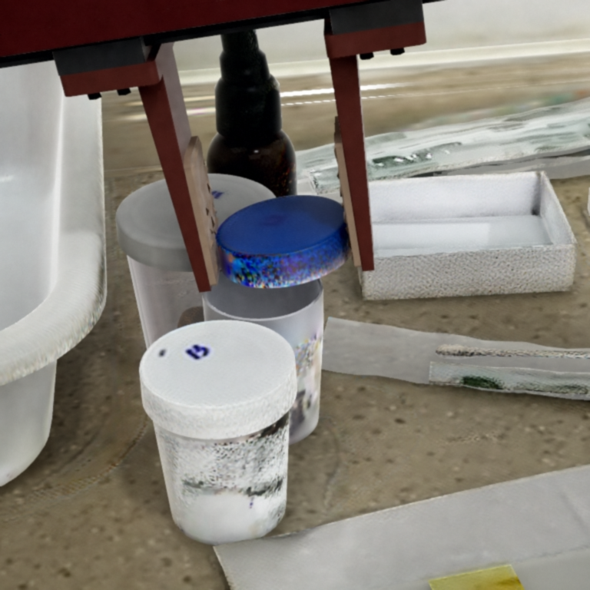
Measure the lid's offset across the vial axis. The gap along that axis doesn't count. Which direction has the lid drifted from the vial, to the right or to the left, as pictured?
It has drifted to the right.
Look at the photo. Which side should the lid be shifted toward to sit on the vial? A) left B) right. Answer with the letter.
A
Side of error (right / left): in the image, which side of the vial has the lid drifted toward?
Right
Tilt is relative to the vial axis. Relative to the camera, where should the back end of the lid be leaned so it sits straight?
Toward the camera
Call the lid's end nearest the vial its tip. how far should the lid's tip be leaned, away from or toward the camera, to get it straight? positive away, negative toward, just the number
+3°
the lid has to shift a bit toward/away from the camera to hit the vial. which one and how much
toward, 1.0 mm
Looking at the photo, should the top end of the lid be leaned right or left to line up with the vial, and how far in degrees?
Right, 7°
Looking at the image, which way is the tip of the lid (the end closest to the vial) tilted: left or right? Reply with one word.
right
